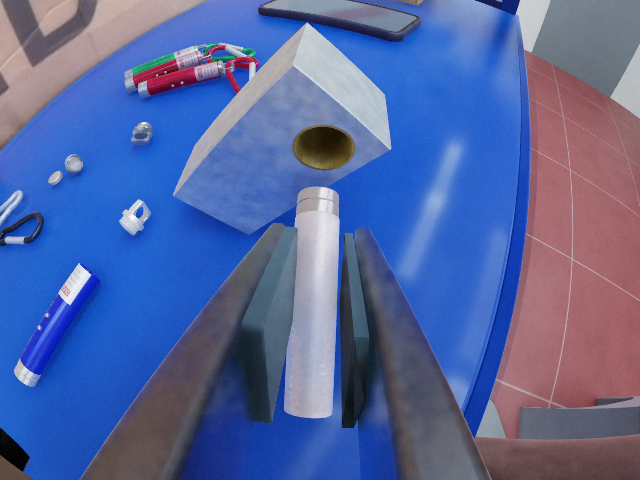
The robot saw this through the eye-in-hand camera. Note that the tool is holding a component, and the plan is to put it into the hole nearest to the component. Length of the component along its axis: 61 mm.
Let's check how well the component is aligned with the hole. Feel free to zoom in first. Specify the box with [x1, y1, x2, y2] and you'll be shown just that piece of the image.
[180, 90, 450, 360]
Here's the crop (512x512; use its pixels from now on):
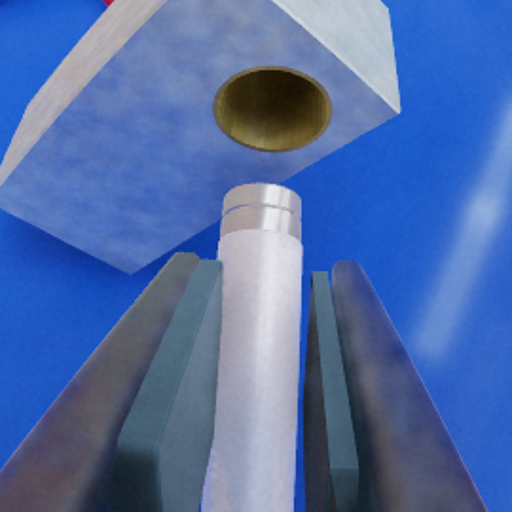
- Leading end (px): (263, 193)
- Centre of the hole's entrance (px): (272, 111)
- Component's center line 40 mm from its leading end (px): (242, 460)
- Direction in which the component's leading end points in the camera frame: [0.07, -0.95, 0.31]
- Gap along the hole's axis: 7 mm
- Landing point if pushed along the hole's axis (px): (266, 158)

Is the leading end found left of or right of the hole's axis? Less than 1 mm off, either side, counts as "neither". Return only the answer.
neither

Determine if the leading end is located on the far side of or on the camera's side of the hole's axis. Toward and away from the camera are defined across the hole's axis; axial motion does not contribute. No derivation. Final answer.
Far side

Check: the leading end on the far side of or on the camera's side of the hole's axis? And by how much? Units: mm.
Far side, 10 mm

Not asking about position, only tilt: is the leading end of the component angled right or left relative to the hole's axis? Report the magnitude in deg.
Left, 1°

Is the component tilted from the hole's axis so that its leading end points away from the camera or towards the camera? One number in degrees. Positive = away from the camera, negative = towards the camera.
-13

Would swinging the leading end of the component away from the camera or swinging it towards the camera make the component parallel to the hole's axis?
Away
